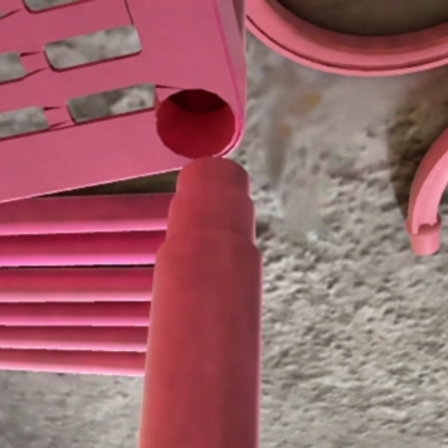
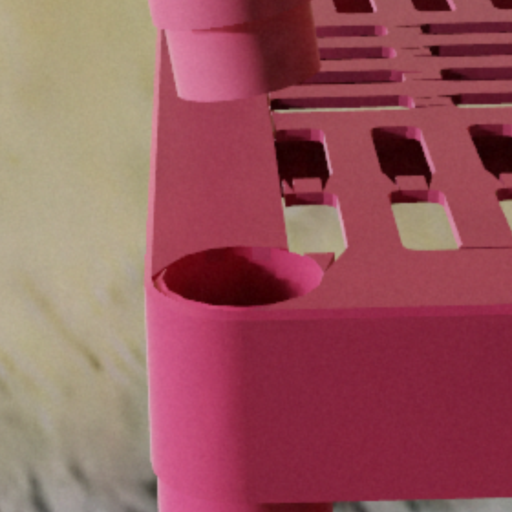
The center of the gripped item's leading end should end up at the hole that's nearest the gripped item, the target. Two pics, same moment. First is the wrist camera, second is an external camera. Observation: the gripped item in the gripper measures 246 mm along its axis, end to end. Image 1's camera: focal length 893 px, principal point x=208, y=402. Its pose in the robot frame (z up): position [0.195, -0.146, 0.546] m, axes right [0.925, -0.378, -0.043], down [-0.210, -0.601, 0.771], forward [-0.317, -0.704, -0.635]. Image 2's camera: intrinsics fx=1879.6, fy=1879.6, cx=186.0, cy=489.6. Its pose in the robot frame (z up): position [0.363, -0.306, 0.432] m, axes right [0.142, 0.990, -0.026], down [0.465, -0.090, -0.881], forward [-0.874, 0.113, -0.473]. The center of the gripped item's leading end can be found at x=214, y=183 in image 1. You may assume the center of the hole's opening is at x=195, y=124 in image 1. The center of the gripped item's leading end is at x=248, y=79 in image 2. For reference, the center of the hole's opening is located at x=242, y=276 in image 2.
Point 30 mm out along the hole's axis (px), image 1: x=189, y=194
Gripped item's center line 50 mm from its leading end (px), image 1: x=203, y=356
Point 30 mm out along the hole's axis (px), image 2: x=239, y=53
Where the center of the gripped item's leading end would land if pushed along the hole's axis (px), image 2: x=251, y=294
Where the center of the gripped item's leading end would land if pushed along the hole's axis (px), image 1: x=218, y=116
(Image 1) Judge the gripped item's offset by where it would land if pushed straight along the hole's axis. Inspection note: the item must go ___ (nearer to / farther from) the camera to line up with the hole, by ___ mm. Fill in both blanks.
Farther from, 3 mm
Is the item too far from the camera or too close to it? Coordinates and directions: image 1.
Too close to the camera, by 3 mm.
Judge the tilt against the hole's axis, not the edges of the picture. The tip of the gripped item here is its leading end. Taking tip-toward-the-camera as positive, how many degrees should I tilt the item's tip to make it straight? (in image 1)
-10 degrees
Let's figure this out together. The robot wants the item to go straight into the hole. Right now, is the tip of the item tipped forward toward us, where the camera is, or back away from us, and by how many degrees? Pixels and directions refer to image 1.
Forward toward us, 10 degrees.
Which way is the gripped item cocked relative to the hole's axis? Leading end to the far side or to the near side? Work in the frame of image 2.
Near side
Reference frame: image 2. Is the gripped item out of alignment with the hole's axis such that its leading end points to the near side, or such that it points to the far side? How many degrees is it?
Near side, 2 degrees
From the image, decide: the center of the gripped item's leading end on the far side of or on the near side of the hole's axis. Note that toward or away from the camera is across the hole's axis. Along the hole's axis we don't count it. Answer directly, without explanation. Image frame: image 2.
Near side
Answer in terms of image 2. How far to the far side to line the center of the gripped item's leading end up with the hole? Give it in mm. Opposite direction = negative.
6
